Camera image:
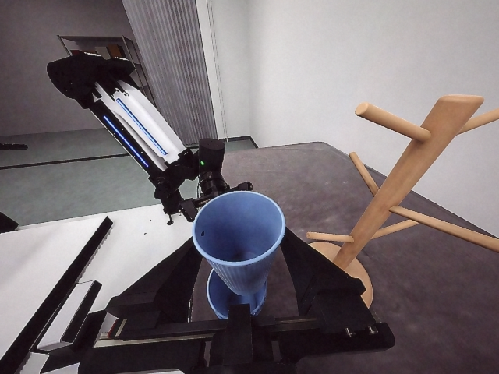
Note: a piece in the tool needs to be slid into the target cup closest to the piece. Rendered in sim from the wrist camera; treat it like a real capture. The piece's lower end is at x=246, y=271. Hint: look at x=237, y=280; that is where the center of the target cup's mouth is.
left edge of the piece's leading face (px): x=225, y=276
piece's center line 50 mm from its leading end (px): x=243, y=251
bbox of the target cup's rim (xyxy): [208, 253, 265, 317]
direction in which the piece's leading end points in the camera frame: [0.05, 0.80, 0.60]
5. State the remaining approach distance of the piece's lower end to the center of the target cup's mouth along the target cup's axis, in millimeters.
Unclear from this far: roughly 0 to 18 mm. A closer look would help.
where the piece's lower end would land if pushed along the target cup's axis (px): x=246, y=276
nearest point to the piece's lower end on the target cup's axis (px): x=236, y=276
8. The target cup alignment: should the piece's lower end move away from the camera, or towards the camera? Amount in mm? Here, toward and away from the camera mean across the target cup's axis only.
towards, 3.2 mm
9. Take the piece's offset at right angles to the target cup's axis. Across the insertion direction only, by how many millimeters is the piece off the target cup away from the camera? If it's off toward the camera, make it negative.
+3.2 mm
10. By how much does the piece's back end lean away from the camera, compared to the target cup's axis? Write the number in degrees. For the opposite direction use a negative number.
1
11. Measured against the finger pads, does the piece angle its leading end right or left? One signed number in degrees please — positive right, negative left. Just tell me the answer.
1
